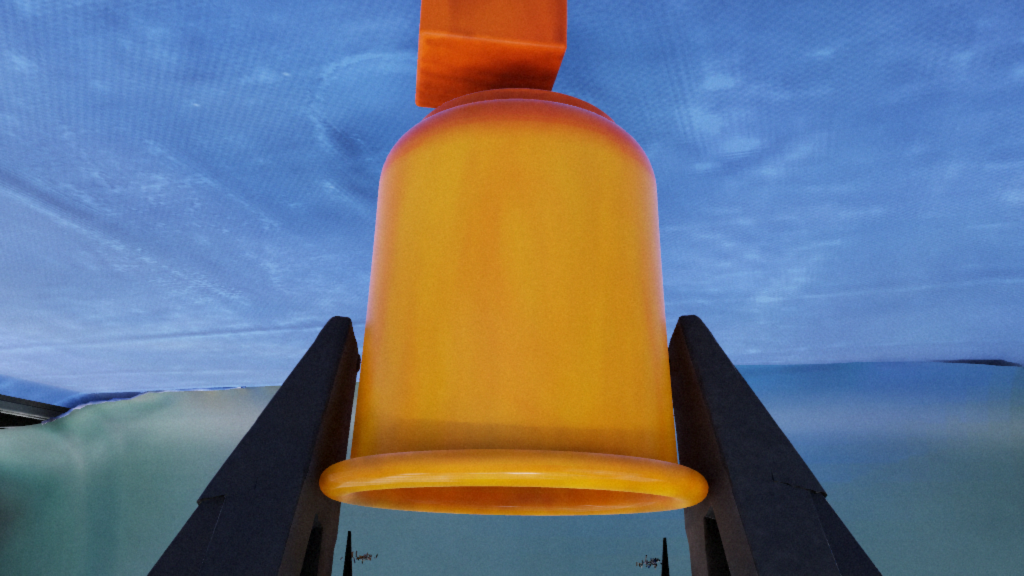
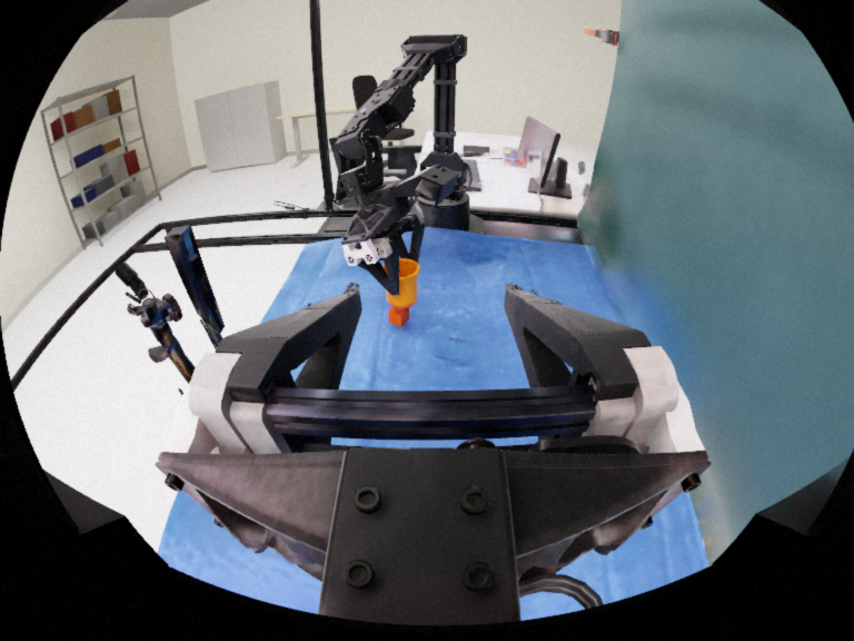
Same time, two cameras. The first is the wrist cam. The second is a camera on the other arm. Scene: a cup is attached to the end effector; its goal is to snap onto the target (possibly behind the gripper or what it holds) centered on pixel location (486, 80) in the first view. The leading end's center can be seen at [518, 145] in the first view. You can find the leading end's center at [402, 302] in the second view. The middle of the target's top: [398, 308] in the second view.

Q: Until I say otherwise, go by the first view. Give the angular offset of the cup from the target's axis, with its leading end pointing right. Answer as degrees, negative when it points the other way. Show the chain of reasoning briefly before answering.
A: Leading end at [518, 145]
50 mm back along its center line: [514, 415]
If it were straight, that would be at [511, 416]
The difference has a component of 2.5 px right
At about 6.08 px/mm, that's 2.5 / 6.08 = 0.4 mm
Its back end leans asin(0.4 / 50) = 0° that way
Final answer: 0
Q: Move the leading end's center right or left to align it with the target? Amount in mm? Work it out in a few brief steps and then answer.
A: Leading end at [518, 145], target at [486, 80]
Gap along the axis ≈ 10.7 mm
Pushed straight on, it lands at [519, 94]
Its miss has a component of 33.9 px right
Scale that way ≈ 5.39 px/mm
Offset = 33.9 / 5.39 = 6.3 mm
Final answer: left, 6.3 mm
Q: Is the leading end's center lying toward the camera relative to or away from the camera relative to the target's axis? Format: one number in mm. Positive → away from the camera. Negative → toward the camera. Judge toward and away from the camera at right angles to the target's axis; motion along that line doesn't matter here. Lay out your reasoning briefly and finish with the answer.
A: The first view: leading end at [518, 145], target at [486, 80]
The second view: leading end at [402, 302], target at [398, 308]
Let g be the gap along the axis, d the offset away from the first view's camera, and s the offset to the right in the first view
s ≈ 6.3 mm
In the first view it looks 11.2 mm out along the axis: 0.85 g + 0.53 d - 0.01 s = 11.2
In the second view it looks 6.7 mm across the axis (right is positive): 0.88 d + 0.47 s = 6.7
Solving: g = 10.6 mm, d = 4.2 mm
Final answer: 4.2
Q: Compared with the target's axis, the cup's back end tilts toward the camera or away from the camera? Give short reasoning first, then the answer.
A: If it were straight, the cup would be seen about 62° from end-on
It's seen about 61° from end-on
Its back end leans 62 - 61 = 1° toward the camera, so its leading end points away from the camera
Final answer: toward
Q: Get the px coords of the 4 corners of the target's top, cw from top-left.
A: [417, 32], [569, 48], [543, 121], [413, 108]
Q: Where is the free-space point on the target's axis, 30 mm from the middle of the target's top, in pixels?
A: [480, 233]
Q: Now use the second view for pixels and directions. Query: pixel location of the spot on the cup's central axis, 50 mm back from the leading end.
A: [400, 275]
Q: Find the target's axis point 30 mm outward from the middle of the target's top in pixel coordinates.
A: [397, 294]
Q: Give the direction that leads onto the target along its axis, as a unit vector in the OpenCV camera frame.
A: [-0.01, 0.76, 0.66]
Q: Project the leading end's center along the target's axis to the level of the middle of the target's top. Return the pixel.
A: [402, 307]
